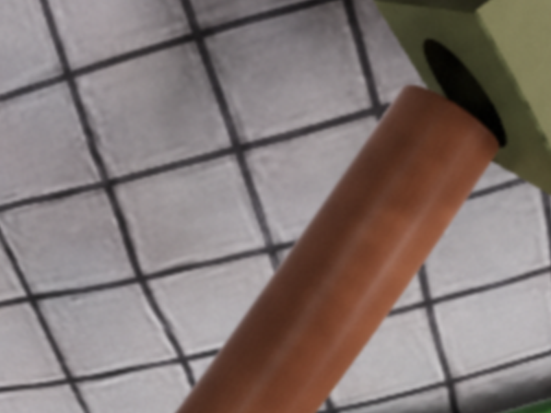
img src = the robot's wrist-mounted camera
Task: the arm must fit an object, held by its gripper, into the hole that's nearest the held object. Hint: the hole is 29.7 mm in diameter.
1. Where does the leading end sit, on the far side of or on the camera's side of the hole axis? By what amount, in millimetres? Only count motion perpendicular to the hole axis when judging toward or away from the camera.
Far side, 2 mm
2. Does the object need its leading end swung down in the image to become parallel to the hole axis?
Yes
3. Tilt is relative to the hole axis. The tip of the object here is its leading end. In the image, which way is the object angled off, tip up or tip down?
Tip up
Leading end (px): (453, 114)
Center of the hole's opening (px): (463, 93)
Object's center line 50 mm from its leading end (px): (326, 299)
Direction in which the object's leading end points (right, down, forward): [0.57, -0.82, 0.07]
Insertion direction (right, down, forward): [0.81, -0.58, 0.06]
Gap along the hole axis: 4 mm
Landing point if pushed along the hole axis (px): (467, 103)
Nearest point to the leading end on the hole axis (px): (448, 105)
